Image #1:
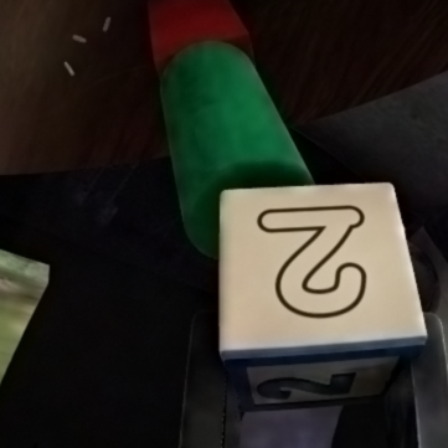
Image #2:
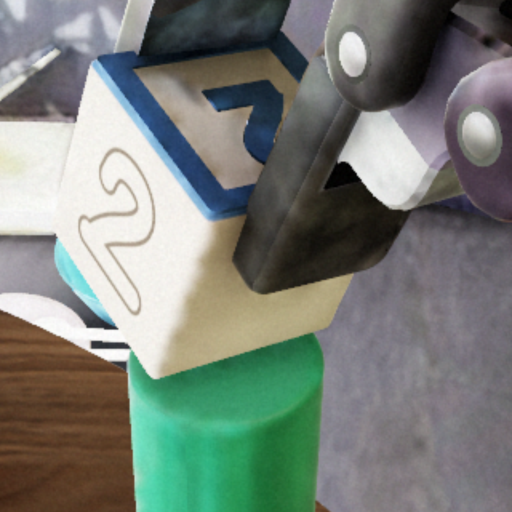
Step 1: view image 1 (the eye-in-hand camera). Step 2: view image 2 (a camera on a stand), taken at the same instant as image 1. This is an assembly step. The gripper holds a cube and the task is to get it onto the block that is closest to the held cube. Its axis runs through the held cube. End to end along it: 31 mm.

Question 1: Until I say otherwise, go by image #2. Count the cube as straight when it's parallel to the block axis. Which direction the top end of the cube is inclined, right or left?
It is inclined to the right.
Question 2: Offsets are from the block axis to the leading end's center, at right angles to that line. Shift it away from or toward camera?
Toward
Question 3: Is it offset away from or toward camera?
Away
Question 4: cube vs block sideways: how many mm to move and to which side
5 mm, right
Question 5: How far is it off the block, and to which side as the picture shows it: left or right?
5 mm to the left
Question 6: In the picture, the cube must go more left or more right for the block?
More right
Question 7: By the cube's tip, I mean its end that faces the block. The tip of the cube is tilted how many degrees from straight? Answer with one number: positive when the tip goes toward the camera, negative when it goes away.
-5.6°
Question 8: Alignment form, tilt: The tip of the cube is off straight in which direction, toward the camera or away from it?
The tip is off straight by 5.6° away from the camera.
